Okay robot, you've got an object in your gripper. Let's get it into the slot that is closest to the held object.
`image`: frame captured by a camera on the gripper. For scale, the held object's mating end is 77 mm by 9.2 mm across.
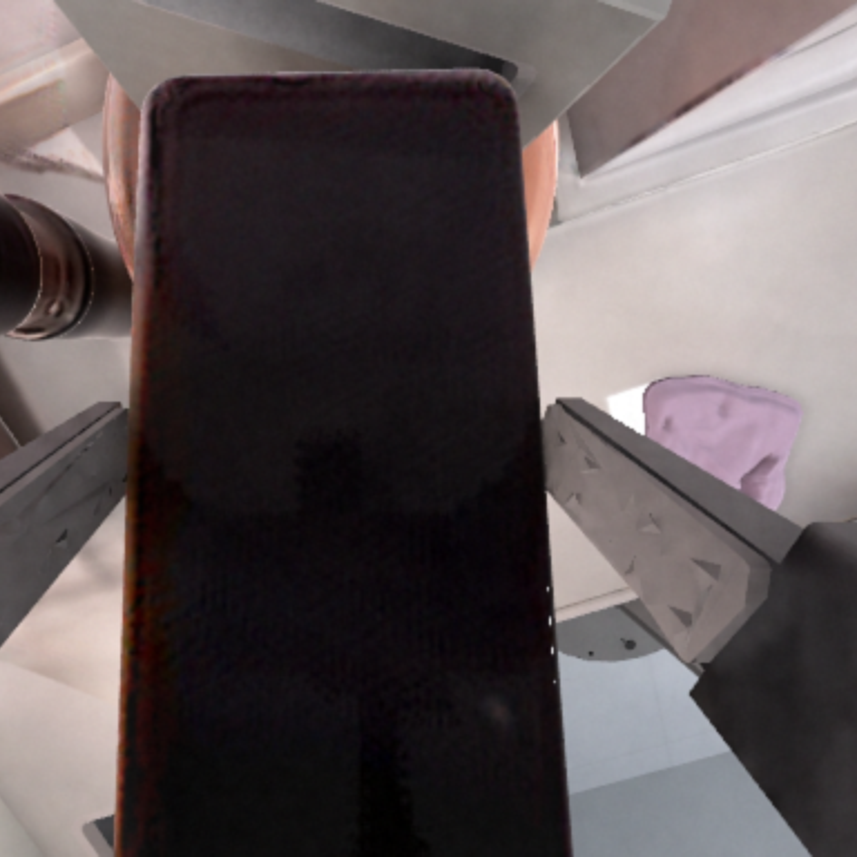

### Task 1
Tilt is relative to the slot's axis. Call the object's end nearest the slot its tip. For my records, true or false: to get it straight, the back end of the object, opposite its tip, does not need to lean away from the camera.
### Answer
False
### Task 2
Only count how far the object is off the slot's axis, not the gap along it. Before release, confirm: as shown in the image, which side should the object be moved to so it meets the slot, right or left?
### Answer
Left
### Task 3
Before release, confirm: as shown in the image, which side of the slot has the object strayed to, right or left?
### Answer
Right
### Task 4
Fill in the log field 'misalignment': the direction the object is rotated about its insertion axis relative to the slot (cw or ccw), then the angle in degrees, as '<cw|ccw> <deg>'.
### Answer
ccw 4
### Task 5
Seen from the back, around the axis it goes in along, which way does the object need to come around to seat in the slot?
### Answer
Clockwise
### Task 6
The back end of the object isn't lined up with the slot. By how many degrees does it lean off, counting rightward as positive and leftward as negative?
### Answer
+10°
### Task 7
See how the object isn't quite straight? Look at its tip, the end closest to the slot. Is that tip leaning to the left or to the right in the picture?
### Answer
Left
